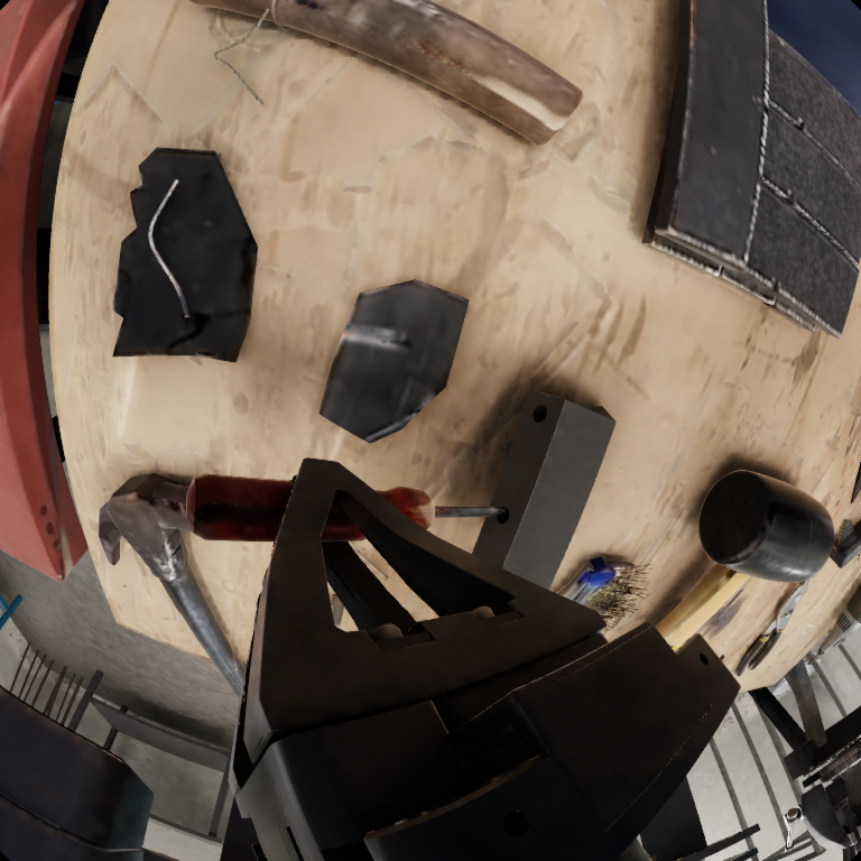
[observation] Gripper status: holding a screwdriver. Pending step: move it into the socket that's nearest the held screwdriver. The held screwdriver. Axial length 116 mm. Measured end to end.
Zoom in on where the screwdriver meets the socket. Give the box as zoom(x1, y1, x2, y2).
zoom(440, 440, 560, 560)
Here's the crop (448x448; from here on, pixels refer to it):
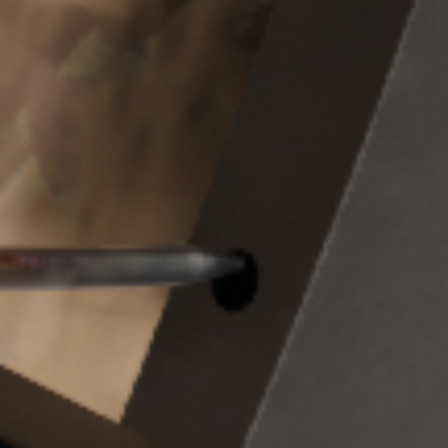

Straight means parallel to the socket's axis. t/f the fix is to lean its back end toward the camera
false

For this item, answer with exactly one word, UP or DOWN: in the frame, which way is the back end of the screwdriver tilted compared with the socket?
DOWN

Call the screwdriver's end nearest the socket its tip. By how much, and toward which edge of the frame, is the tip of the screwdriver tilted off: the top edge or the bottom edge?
5° toward the top edge
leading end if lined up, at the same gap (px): (217, 279)
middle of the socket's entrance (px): (235, 280)

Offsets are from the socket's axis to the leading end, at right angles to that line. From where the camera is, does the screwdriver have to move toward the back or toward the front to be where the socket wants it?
back

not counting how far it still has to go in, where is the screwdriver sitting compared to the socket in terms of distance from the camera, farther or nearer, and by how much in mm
nearer, 3 mm
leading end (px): (240, 263)
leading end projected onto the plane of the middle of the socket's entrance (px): (258, 264)
